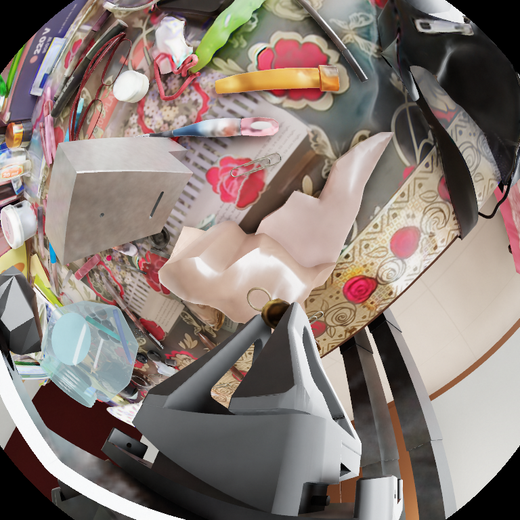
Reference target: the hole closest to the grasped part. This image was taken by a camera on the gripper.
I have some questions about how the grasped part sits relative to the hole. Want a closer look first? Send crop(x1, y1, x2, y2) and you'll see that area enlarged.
crop(130, 90, 390, 350)
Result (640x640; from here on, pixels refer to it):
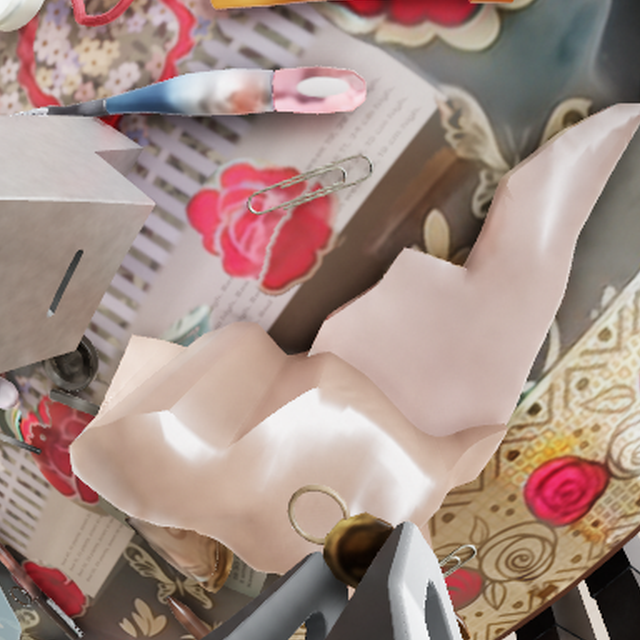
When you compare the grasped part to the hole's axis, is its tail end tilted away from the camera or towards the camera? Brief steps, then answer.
Leading end at (293, 493)
50 mm back along its center line: (452, 626)
If it were straight, that would be at (446, 627)
The difference has a component of 4.6 px towards the camera
At about 1.55 px/mm, that's 4.6 / 1.55 = 3.0 mm
Its tail end leans asin(3.0 / 50) = 3° that way, so its leading end points away from the camera
Answer: towards
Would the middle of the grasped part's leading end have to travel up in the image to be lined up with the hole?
no
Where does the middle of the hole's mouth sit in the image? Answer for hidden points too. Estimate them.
(64, 284)
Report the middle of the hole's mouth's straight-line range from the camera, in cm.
14.6 cm
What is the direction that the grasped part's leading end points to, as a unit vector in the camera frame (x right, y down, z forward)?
[-0.76, -0.65, 0.09]
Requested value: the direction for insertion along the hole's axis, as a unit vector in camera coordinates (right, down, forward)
[-0.74, -0.67, 0.04]
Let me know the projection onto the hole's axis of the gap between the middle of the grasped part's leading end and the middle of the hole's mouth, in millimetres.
79.2 mm
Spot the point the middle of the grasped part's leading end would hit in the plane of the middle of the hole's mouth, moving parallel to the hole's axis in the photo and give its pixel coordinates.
(71, 281)
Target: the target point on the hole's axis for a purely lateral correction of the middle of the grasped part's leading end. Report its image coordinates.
(288, 499)
